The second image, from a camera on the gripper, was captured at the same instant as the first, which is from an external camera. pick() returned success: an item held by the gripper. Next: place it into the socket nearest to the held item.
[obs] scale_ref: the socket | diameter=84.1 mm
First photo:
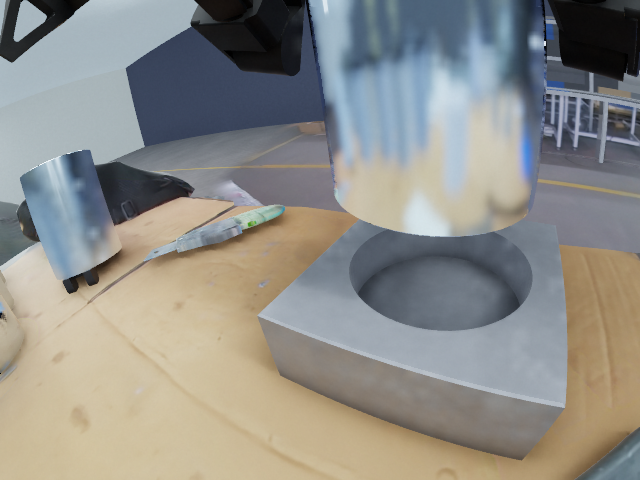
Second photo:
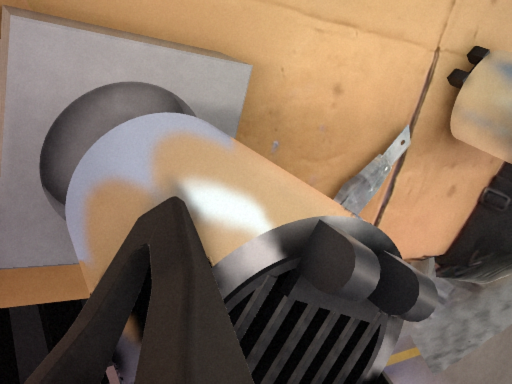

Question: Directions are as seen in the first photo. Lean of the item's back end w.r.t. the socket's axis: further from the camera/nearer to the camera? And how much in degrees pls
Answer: Nearer, 3 degrees
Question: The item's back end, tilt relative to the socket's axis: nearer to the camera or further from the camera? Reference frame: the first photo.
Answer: Nearer
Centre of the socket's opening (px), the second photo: (130, 164)
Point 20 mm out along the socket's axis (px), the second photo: (143, 180)
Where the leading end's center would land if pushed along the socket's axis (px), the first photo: (433, 256)
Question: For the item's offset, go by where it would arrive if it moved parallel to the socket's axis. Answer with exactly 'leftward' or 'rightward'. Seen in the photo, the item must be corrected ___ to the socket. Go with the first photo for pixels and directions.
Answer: rightward
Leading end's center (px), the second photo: (163, 202)
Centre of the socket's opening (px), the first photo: (441, 262)
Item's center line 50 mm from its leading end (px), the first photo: (430, 58)
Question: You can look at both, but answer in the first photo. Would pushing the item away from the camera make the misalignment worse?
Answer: Yes
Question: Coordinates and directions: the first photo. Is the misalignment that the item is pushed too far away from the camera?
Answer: Yes
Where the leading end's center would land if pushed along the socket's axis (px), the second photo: (139, 172)
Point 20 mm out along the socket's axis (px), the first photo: (443, 222)
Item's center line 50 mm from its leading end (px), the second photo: (206, 254)
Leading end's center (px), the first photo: (434, 182)
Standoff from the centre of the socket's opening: 35.8 mm
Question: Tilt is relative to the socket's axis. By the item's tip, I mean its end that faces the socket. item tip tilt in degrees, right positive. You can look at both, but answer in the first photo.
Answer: -2
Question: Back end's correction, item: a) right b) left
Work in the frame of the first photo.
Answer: b
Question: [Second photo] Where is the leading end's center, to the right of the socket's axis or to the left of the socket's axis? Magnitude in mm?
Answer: Right, 3.8 mm
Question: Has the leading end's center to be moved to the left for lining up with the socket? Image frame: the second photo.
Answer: Yes
